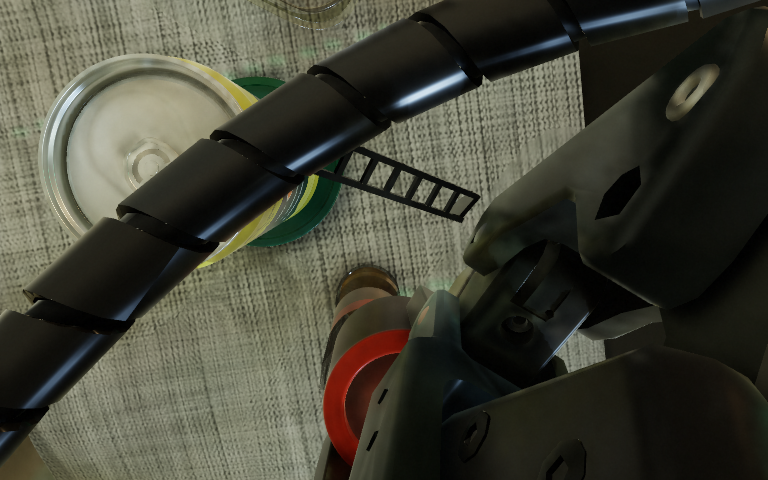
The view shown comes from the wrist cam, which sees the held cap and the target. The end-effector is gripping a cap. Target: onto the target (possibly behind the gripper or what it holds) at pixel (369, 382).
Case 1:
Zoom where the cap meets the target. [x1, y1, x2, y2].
[260, 210, 530, 480]
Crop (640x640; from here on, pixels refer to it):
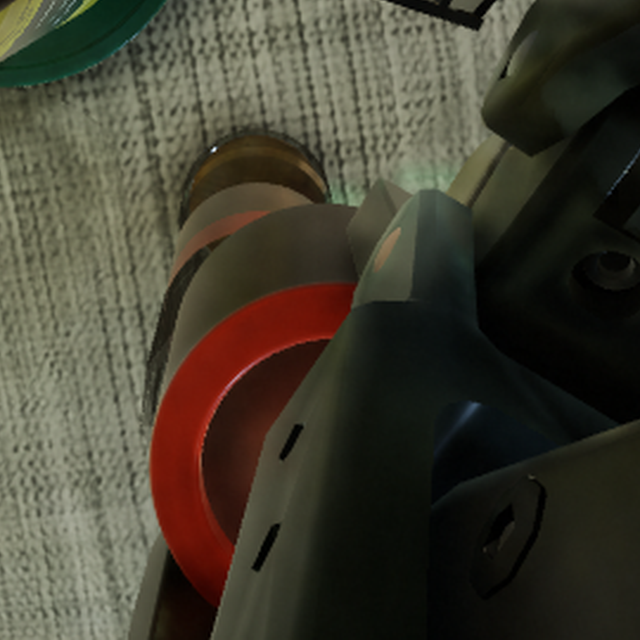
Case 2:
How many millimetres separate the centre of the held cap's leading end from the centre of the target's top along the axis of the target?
12.6 mm
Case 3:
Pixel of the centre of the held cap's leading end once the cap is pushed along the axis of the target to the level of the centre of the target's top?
[321, 319]
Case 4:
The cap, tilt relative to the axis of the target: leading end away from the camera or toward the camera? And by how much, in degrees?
Away, 4°
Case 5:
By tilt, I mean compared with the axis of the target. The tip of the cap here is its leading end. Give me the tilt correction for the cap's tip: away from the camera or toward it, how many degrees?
Toward the camera, 4°
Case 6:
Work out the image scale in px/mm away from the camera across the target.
6.9
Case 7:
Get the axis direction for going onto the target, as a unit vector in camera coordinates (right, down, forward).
[-0.02, -0.13, 0.99]
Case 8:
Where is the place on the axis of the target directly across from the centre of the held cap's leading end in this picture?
[258, 448]
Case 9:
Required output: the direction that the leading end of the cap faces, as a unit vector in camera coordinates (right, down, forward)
[0.00, -0.07, 1.00]
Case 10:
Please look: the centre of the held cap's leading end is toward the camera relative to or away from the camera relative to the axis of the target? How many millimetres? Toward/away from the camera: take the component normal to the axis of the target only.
Toward, 12.3 mm
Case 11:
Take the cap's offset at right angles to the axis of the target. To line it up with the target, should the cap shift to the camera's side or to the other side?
the other side
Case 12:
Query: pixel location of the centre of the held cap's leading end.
[325, 351]
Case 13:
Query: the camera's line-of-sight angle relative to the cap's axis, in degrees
17°
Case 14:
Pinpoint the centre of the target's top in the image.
[258, 408]
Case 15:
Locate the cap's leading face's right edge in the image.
[477, 343]
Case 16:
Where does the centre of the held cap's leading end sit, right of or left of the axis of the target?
Right
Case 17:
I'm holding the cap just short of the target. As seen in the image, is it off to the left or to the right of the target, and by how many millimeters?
To the right, 9.3 mm
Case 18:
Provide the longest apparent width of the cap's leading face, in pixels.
304 px
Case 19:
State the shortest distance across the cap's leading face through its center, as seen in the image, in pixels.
294 px
